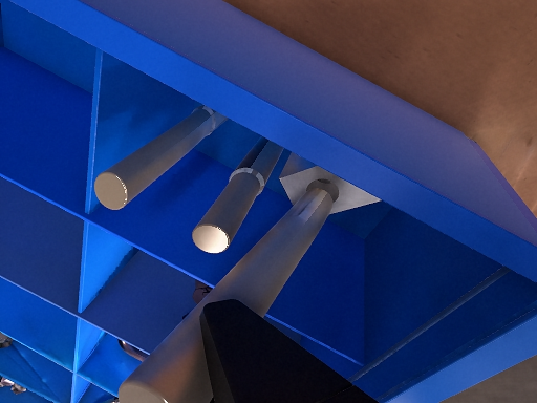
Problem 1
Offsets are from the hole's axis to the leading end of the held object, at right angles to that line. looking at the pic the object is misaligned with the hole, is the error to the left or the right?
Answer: to the left
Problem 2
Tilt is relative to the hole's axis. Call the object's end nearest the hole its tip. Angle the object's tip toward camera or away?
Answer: toward
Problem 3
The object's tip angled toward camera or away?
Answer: away
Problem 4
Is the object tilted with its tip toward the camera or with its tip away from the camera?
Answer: It's tilted 9.4° with its tip away from the camera.
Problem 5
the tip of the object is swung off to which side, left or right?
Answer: right
